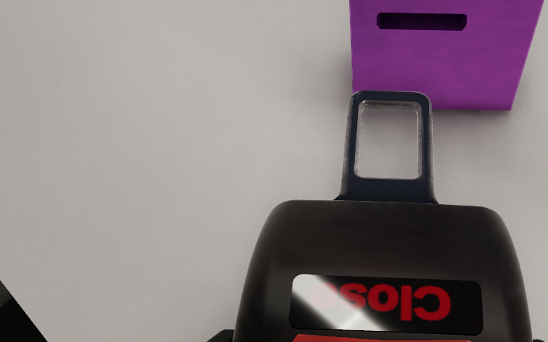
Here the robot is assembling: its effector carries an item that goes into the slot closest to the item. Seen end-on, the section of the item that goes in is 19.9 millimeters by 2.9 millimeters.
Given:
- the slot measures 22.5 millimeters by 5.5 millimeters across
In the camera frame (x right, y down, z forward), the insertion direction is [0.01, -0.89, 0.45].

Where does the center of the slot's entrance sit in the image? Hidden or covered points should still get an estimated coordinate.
(421, 21)
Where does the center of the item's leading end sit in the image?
(390, 93)
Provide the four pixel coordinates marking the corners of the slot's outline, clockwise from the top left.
(376, 12), (468, 14), (465, 30), (376, 29)
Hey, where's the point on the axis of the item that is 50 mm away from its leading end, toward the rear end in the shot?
(385, 265)
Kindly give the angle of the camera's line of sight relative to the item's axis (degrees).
41 deg
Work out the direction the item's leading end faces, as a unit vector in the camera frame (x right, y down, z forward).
[0.03, -0.81, 0.58]
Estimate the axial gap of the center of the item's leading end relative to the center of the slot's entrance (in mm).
19.5 mm
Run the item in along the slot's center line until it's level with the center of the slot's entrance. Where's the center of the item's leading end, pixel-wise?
(390, 34)
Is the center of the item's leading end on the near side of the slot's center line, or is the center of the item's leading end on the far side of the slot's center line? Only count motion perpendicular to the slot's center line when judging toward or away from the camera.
far side
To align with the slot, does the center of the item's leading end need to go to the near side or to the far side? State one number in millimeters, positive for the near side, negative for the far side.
+3.9
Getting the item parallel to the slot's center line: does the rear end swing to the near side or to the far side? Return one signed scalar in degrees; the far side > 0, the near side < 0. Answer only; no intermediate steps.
+9
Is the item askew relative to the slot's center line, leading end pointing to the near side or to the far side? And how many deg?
far side, 9 deg
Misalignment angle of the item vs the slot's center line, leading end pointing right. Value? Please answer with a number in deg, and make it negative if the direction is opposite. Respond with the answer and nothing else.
+1
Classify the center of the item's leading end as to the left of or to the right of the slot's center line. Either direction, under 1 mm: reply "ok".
left
